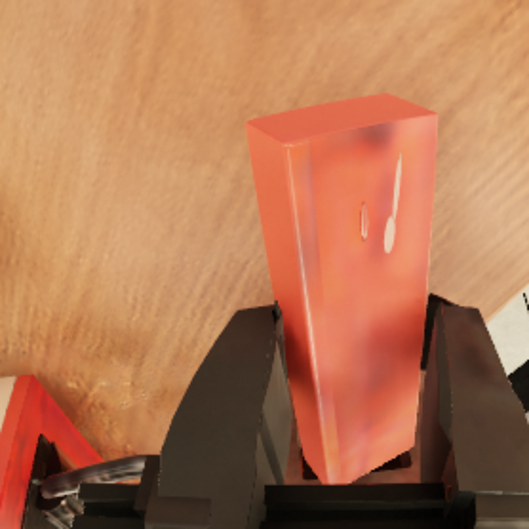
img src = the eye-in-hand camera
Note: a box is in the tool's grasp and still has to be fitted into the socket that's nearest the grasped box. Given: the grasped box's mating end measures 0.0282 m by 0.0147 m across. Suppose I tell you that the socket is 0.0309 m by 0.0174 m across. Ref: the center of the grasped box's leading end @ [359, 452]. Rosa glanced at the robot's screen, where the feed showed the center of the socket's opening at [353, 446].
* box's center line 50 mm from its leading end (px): [360, 312]
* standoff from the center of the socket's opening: 1 mm
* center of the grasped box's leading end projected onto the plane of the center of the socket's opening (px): [359, 455]
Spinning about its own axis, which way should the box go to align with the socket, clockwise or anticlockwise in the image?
It should go clockwise.
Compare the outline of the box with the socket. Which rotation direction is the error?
Counterclockwise
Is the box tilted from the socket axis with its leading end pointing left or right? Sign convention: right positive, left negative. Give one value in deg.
0
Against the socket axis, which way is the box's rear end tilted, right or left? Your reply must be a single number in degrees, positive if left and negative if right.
0
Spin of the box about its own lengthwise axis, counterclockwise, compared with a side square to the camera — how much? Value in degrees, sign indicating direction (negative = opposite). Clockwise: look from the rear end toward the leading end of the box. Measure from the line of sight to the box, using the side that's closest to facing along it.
34
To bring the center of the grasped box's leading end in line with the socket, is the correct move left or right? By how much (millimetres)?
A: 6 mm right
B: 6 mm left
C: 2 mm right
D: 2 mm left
D
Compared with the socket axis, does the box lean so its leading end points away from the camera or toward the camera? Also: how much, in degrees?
toward, 7°
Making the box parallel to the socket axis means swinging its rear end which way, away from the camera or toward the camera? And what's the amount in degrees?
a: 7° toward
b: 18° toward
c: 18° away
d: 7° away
a
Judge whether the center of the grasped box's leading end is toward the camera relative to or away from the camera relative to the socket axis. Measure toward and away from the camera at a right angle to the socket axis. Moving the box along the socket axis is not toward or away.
toward
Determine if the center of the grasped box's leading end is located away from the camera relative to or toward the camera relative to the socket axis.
toward
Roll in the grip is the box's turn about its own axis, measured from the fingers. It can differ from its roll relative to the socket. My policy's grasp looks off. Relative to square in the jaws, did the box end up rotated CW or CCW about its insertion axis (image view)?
CCW
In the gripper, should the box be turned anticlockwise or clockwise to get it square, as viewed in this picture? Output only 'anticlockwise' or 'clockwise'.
clockwise
